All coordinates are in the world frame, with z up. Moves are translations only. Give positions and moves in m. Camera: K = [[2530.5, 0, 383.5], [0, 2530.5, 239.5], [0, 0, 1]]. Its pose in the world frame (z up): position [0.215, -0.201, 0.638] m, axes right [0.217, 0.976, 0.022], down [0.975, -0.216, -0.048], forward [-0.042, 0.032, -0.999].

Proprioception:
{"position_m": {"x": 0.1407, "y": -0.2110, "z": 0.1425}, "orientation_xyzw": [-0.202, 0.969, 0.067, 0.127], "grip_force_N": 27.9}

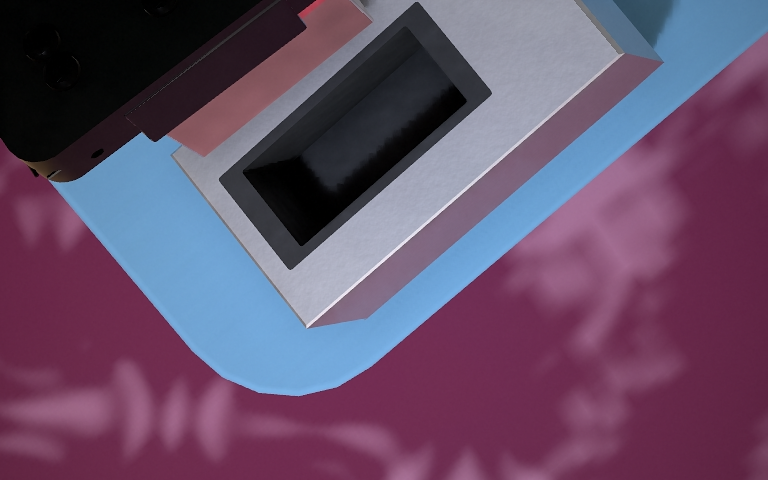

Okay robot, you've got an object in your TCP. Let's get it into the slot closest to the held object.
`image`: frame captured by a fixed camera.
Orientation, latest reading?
[-0.202, 0.969, 0.067, 0.127]

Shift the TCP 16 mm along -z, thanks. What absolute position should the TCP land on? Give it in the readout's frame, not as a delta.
{"x": 0.1407, "y": -0.2110, "z": 0.1265}
